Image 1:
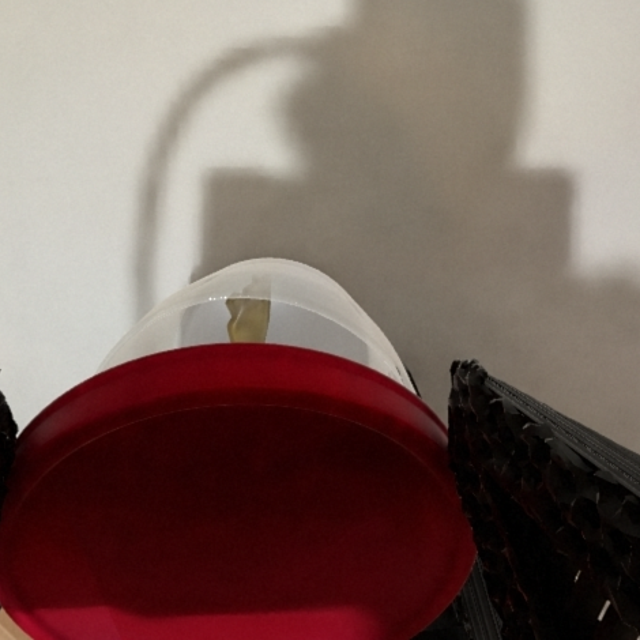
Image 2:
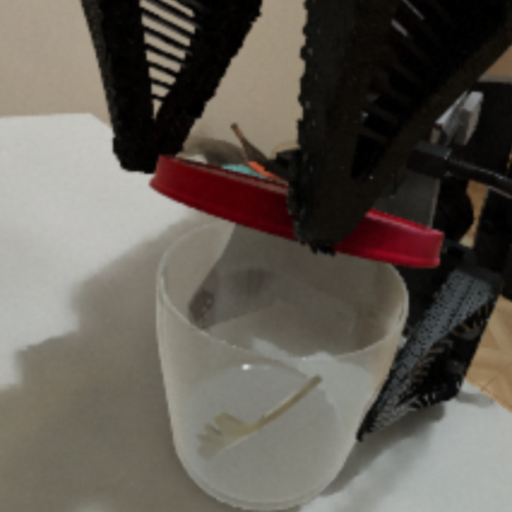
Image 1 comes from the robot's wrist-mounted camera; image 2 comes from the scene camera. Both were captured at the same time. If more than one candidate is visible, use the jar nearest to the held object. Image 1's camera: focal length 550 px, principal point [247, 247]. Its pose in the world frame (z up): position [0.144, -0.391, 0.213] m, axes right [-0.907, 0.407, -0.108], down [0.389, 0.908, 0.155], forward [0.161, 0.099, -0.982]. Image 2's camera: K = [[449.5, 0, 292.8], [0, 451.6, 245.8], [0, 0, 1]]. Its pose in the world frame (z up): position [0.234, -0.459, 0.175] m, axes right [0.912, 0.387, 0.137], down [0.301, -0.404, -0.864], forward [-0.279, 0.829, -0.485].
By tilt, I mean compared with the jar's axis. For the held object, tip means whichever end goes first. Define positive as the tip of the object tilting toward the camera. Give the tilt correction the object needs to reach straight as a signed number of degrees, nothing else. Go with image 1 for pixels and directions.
-18
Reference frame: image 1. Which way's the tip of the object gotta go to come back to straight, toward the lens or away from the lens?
Away
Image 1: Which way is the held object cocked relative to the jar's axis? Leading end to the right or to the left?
Left
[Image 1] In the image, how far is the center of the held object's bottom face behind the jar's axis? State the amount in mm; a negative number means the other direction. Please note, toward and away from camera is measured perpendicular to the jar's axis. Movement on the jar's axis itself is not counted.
0.3
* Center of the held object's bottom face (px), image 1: [235, 525]
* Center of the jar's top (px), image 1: [247, 470]
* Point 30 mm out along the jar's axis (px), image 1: [231, 554]
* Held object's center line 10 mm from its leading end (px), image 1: [236, 572]
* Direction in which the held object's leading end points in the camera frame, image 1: [-0.05, -0.47, 0.88]
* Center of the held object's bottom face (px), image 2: [295, 221]
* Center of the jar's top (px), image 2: [286, 271]
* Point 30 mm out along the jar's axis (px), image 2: [297, 196]
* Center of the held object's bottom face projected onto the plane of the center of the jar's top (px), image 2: [287, 272]
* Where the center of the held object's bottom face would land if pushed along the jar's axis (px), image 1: [246, 471]
